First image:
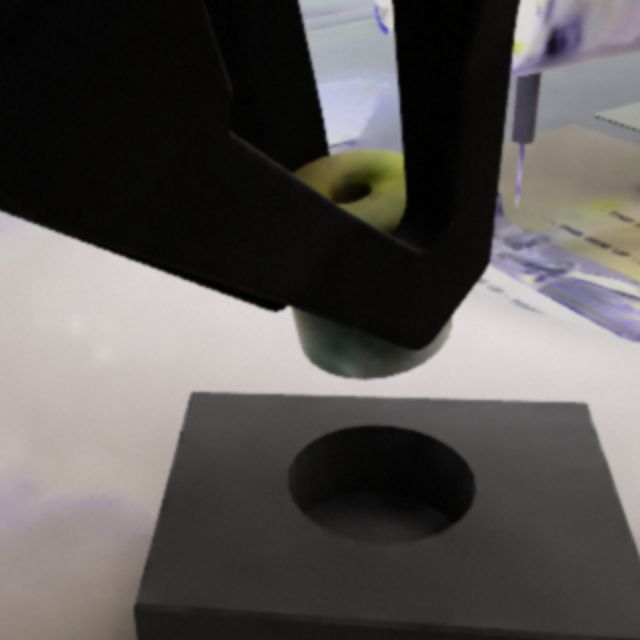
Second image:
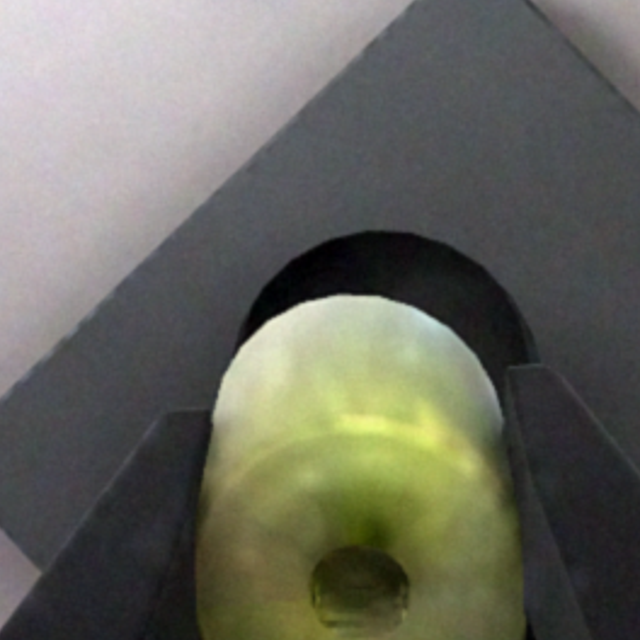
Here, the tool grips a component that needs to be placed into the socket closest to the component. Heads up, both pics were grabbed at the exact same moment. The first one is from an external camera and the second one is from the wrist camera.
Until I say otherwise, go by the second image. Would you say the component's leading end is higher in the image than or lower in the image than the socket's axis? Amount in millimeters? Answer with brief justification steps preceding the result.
Leading end at [359, 437], socket at [387, 393]
Gap along the axis ≈ 23.1 mm
Pushed straight in, it lands at [358, 389]
Its miss has a component of 4.8 px up in the image
Scale that way ≈ 12.62 px/mm
Offset = 4.8 / 12.62 = 0.4 mm
Answer: Higher, 0.4 mm
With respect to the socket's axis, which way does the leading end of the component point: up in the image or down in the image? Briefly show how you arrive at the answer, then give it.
Leading end at [359, 437]
20 mm back along its center line: [359, 576]
If it were straight, that would be at [360, 497]
The difference has a component of 81.2 px down in the image
At about 18.35 px/mm, that's 81.2 / 18.35 = 4.4 mm
Its rear end leans asin(4.4 / 20) = 13° that way, so its leading end points up in the image
Answer: Up
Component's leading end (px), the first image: [374, 327]
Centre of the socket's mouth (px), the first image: [379, 479]
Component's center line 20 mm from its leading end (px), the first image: [352, 194]
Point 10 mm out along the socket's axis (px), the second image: [390, 413]
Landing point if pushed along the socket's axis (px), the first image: [369, 470]
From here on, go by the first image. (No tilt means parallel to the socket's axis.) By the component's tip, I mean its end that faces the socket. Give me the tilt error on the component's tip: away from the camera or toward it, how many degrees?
Away from the camera, 9°
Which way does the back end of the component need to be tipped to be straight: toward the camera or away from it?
The back end needs to be tipped away from the camera.
